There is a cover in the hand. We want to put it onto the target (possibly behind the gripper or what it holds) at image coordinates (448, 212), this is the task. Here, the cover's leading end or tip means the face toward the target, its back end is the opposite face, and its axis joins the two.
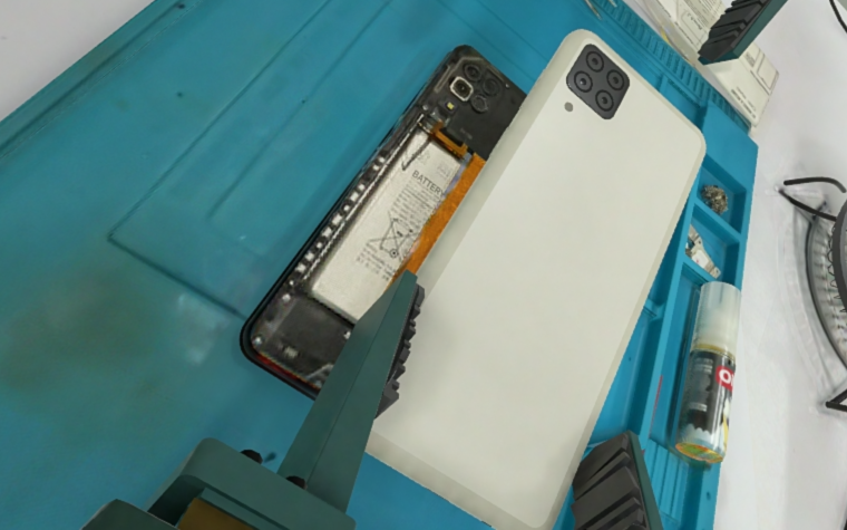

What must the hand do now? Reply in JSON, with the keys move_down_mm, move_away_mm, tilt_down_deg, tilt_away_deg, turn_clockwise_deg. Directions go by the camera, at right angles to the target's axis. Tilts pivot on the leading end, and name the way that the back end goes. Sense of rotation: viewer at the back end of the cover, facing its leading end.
{"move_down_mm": -31.0, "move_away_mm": -7.5, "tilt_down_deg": -5, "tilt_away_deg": 9, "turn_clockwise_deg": 0}
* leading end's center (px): (554, 251)
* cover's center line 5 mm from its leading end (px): (562, 250)
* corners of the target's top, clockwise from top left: (463, 36), (576, 135), (428, 463), (234, 342)
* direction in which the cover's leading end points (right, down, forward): [-0.45, 0.23, 0.86]
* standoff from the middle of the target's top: 38.7 mm
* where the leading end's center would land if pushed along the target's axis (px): (496, 274)
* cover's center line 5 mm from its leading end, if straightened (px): (563, 248)
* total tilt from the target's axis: 10 degrees
